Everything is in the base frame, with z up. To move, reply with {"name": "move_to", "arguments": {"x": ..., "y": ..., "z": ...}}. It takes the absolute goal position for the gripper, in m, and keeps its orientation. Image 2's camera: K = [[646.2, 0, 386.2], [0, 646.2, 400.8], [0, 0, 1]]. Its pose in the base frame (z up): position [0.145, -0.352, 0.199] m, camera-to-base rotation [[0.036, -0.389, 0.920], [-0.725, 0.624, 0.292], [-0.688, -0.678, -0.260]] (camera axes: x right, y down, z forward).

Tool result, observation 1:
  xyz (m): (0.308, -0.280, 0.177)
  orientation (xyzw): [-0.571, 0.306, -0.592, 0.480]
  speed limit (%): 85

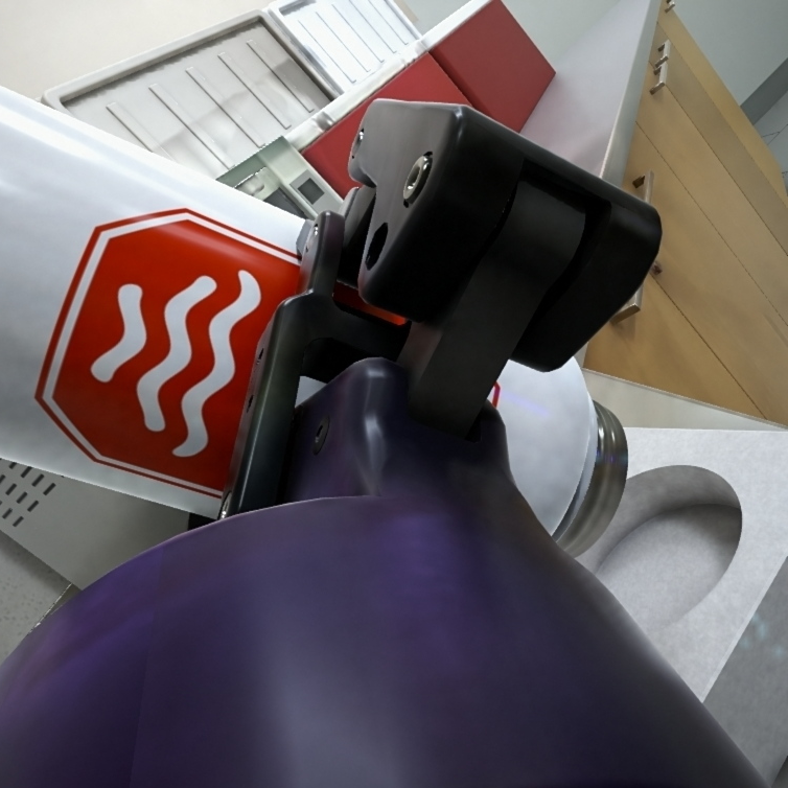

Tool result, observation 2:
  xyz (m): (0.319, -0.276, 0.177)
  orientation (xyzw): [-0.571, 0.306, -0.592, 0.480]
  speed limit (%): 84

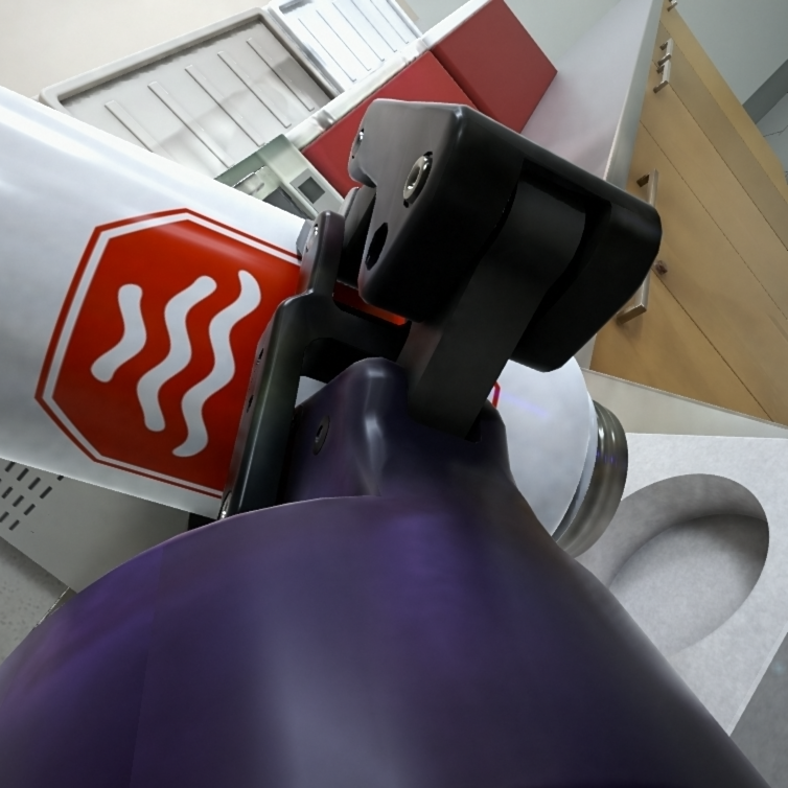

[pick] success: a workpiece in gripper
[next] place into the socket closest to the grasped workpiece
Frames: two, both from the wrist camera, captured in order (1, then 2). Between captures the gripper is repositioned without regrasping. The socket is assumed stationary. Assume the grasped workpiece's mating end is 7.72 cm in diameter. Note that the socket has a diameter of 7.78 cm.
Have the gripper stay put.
{"name": "move_to", "arguments": {"x": 0.319, "y": -0.276, "z": 0.177}}
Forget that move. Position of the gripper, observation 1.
(0.308, -0.280, 0.177)
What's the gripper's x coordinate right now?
0.319
